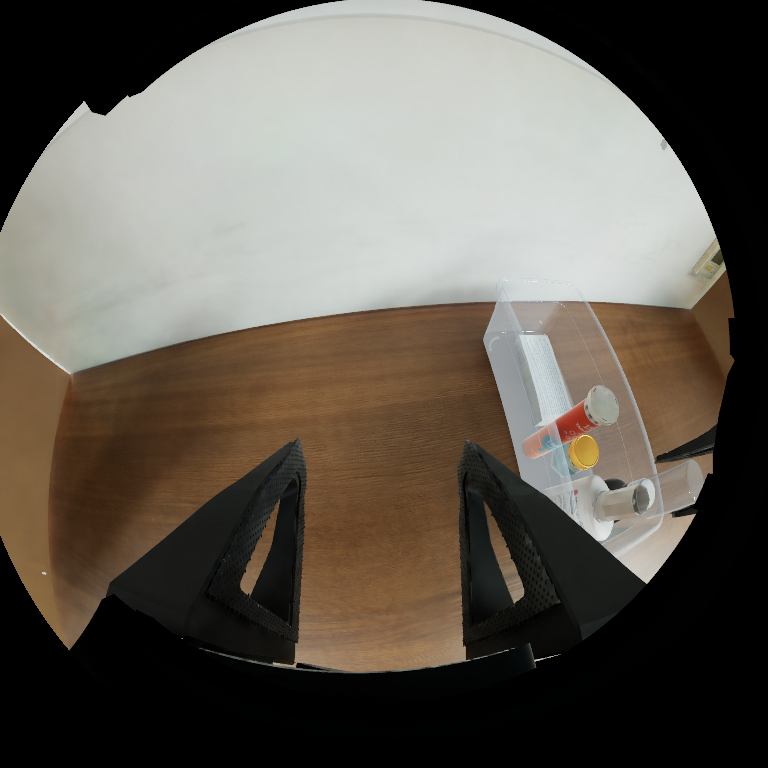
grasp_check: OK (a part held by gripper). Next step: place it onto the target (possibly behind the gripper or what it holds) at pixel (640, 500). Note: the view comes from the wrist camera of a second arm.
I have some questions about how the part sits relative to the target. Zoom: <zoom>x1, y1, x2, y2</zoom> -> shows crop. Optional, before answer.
<zoom>600, 450, 700, 550</zoom>
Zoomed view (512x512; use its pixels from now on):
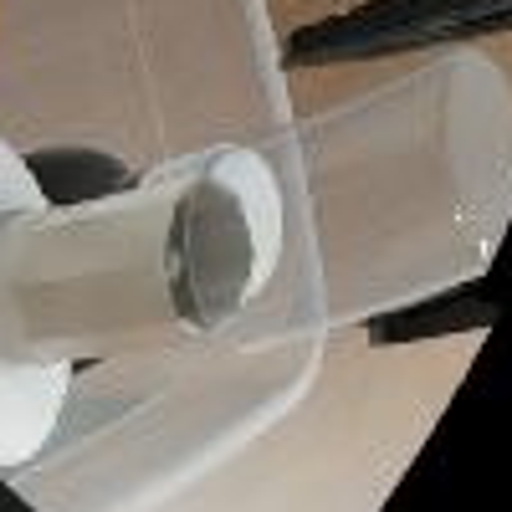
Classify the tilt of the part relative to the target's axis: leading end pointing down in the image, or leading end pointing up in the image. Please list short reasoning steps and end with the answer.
Leading end at (243, 250)
30 mm back along its center line: (398, 192)
If it were straight, that would be at (394, 212)
The difference has a component of 19.6 px up in the image
At about 7.32 px/mm, that's 19.6 / 7.32 = 2.7 mm
Its tail end leans asin(2.7 / 30) = 5° that way, so its leading end points down in the image
Answer: Down
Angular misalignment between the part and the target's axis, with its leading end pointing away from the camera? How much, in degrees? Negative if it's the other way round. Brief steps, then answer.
If it were straight, the part would be seen about 52° from end-on
It's seen about 56° from end-on
Its tail end leans 56 - 52 = 4° away from the camera, so its leading end points towards the camera
Answer: -4
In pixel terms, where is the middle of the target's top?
(207, 256)
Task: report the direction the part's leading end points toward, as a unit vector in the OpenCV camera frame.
[-0.08, 0.51, 0.85]
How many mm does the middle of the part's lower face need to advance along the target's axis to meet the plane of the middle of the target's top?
5.7 mm
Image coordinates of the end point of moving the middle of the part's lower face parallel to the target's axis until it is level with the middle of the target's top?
(216, 255)
